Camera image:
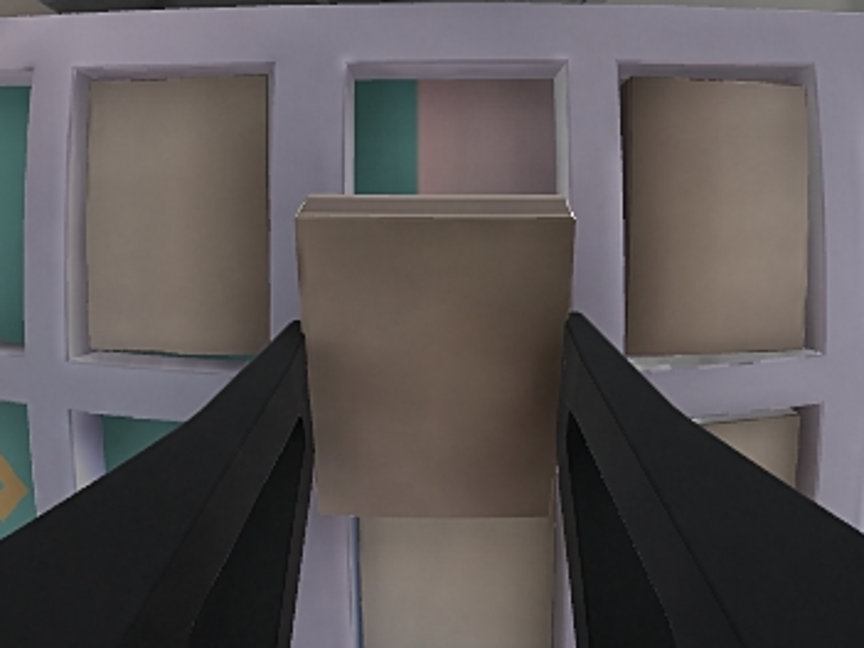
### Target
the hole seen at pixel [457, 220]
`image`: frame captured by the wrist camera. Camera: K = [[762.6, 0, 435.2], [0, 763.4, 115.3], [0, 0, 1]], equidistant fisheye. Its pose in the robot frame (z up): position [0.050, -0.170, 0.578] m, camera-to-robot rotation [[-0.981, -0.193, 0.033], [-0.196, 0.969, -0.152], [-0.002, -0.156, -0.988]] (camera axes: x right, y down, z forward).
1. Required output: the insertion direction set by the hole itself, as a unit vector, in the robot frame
[0.00, 0.00, -1.00]
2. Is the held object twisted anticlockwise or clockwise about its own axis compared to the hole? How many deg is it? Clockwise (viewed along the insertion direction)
Clockwise, 0.6°
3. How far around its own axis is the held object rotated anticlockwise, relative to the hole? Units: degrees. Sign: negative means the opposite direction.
-0.6
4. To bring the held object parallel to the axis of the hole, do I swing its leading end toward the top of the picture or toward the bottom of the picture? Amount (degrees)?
Down, 21.2°
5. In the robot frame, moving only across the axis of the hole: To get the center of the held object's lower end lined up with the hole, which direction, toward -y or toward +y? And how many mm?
-y, 22 mm
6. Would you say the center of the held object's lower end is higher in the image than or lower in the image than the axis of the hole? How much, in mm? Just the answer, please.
Lower, 21 mm
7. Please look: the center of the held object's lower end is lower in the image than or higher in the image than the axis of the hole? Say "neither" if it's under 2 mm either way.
Lower
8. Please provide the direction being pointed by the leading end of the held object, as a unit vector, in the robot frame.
[0.06, -0.36, -0.93]
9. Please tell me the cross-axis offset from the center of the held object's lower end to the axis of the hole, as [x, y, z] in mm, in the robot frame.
[0.4, -21.5, 0.0]
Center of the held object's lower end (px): [435, 353]
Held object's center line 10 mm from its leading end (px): [434, 387]
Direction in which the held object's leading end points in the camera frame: [0.01, -0.21, 0.98]
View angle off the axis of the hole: 1.9°
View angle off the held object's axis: 30.1°
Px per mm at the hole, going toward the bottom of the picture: 5.7
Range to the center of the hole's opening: 13.4 cm
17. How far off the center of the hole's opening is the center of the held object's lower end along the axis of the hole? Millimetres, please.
Can't tell exactly from nearly end-on: roughly 5 to 20 mm. A side view would help.
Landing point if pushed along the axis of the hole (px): [435, 340]
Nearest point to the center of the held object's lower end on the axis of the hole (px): [460, 218]
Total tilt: 21.2°
